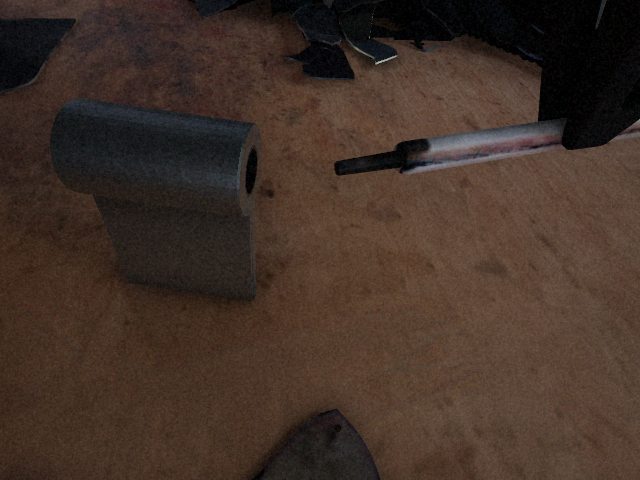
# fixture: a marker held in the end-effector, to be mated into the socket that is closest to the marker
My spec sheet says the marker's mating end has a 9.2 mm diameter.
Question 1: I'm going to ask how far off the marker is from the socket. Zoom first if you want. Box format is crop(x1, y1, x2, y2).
crop(160, 10, 450, 300)
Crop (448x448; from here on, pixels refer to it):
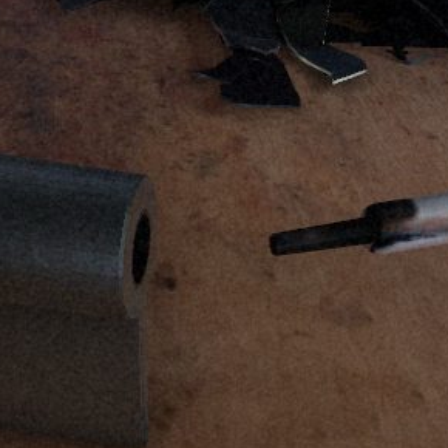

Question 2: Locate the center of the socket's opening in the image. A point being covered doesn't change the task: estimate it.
(141, 249)

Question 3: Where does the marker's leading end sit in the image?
(270, 245)

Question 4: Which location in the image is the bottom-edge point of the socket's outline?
(137, 284)

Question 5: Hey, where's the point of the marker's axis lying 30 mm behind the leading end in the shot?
(425, 221)

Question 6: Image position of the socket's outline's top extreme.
(145, 213)

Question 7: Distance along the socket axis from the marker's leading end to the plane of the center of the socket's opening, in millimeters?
22.3 mm

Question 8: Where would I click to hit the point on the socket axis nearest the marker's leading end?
(267, 267)

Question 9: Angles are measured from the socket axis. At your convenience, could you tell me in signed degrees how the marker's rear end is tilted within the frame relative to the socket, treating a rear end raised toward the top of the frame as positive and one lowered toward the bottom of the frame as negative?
+16°

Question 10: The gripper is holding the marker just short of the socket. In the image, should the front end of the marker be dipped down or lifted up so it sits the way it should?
up

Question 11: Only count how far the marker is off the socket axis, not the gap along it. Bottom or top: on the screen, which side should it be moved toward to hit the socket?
bottom

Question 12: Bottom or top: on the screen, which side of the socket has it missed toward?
top

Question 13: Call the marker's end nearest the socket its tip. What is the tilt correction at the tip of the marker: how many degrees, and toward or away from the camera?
16° away from the camera
